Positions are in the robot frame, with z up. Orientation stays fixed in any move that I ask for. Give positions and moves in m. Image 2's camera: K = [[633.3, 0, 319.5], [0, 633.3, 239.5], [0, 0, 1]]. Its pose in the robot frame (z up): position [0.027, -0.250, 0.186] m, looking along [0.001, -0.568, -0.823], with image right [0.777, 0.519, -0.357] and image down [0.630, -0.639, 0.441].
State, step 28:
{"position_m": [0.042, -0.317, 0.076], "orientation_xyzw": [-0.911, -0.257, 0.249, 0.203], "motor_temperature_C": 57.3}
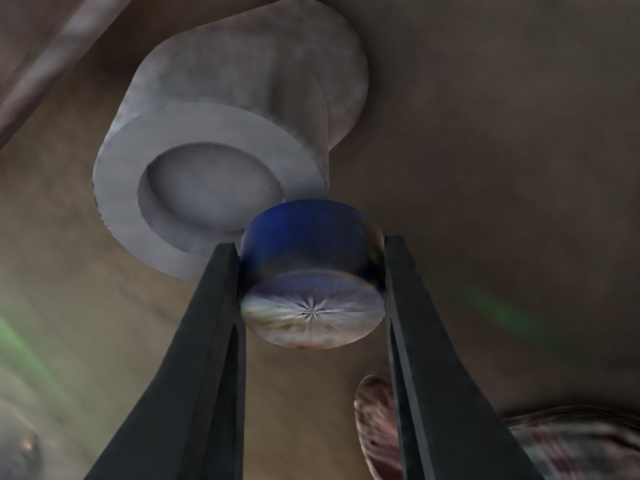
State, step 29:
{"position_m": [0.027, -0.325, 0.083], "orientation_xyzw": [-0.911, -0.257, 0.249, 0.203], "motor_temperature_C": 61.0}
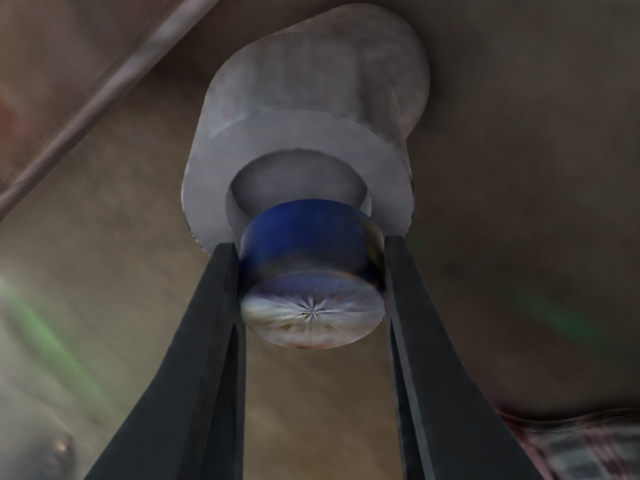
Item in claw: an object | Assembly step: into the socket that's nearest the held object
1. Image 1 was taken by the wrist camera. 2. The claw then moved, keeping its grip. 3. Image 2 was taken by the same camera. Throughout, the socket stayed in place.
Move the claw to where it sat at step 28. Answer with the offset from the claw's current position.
[0.015, 0.008, -0.007]
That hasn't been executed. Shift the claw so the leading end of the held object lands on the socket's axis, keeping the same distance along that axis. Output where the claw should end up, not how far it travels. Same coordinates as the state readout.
[0.022, -0.322, 0.085]
